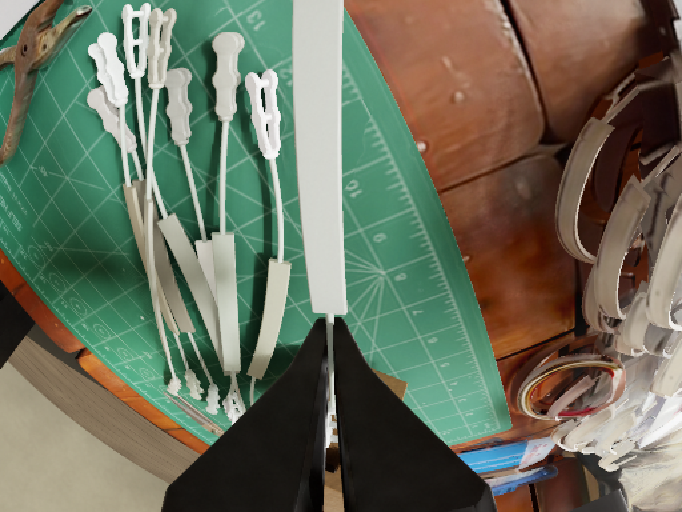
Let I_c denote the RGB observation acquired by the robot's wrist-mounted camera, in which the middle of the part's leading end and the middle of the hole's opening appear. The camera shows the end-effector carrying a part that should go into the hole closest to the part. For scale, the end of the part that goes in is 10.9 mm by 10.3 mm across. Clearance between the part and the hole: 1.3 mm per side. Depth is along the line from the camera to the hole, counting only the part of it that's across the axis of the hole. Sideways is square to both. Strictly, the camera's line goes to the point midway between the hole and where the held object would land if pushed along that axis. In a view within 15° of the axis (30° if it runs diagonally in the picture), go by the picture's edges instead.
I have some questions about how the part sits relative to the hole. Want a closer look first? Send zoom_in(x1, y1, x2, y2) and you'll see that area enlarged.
zoom_in(260, 372, 400, 512)
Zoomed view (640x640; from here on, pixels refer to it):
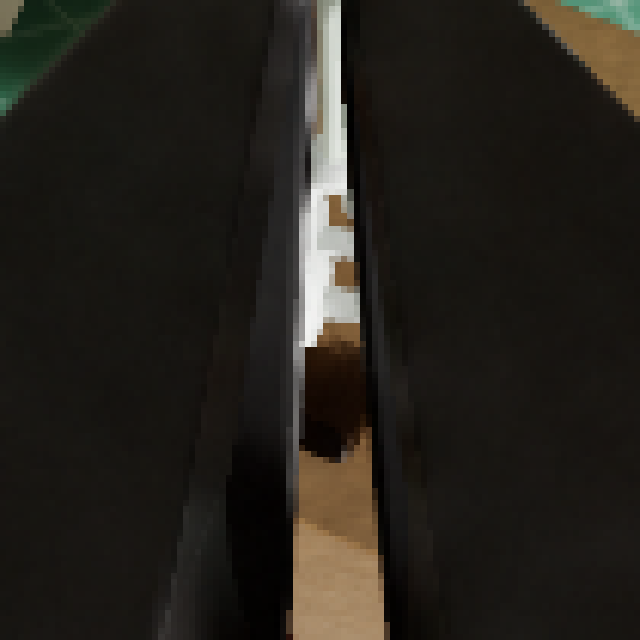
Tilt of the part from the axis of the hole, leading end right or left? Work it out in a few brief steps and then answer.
Leading end at (353,324)
30 mm back along its center line: (332,173)
If it were straight, that would be at (417,194)
The difference has a component of 85.2 px left
At about 11.69 px/mm, that's 85.2 / 11.69 = 7.3 mm
Its rear end leans asin(7.3 / 30) = 14° that way, so its leading end points right
Final answer: Right
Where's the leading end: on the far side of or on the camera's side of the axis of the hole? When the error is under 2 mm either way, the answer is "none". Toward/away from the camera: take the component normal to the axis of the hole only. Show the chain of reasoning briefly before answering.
Leading end at (353,324), hole at (314,389)
Gap along the axis ≈ 5.1 mm
Pushed straight in, it lands at (344,342)
Its miss has a component of 55.1 px away from the camera
Scale that way ≈ 8.63 px/mm
Offset = 55.1 / 8.63 = 6.4 mm
Final answer: Far side
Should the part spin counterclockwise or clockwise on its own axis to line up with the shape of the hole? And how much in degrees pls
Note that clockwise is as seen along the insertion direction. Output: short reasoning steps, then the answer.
Across its leading end, its midline runs from (303,317) to (403,331)
Matched to the hole, that would run from (306,309) to (401,339)
So it's rolled about 11° counterclockwise
Final answer: Clockwise, 11°
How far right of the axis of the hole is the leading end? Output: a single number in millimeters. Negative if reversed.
0.6
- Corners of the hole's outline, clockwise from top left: (282,312), (396,361), (347,469), (228,417)
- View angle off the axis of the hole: 22°
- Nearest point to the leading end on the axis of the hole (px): (322,372)
